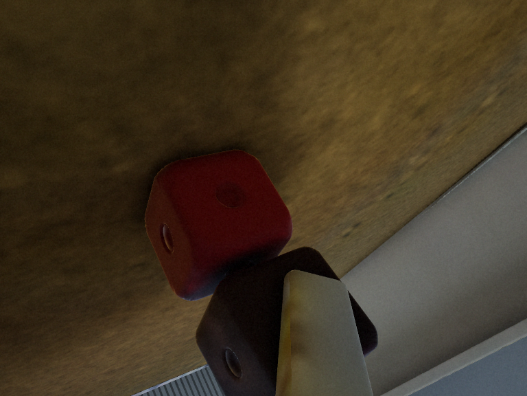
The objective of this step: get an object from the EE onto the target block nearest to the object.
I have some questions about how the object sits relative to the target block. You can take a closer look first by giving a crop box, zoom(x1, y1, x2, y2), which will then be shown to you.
zoom(120, 176, 340, 396)
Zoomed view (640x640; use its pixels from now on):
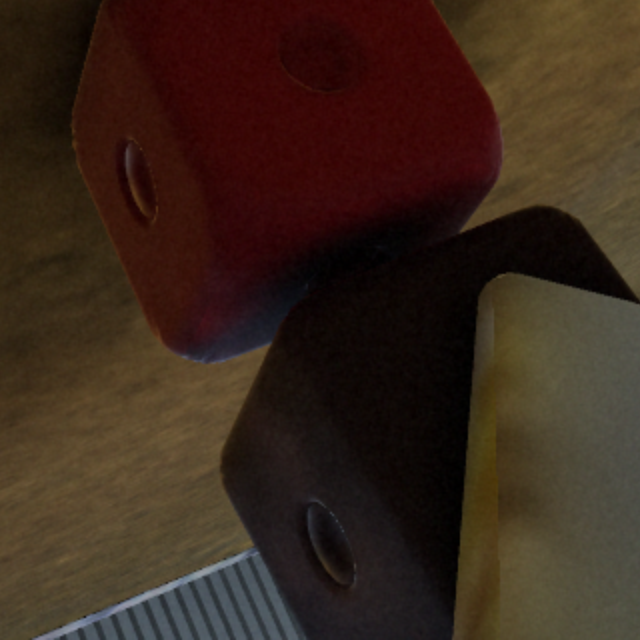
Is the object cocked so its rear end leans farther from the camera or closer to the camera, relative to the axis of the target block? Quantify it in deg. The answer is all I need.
3° closer
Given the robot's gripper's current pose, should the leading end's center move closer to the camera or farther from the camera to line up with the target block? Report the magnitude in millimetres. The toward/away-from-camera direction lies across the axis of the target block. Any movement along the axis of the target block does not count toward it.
7.5 mm closer
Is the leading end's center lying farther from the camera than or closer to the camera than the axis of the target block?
farther
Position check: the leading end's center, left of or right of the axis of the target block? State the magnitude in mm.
0.5 mm right
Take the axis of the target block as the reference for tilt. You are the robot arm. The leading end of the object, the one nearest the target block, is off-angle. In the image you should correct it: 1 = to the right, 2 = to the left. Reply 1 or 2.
1
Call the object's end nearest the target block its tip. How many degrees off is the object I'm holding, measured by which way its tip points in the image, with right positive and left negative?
-5°
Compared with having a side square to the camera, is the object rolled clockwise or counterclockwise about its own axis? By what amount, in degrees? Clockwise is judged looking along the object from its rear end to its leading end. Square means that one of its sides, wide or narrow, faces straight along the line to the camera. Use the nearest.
31° clockwise
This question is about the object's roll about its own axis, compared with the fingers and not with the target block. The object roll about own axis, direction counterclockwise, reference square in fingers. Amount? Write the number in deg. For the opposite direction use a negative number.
+1
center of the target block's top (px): [346, 272]
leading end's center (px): [379, 325]
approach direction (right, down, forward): [-0.46, -0.79, 0.39]
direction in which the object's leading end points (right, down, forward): [-0.53, -0.73, 0.43]
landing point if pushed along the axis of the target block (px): [360, 288]
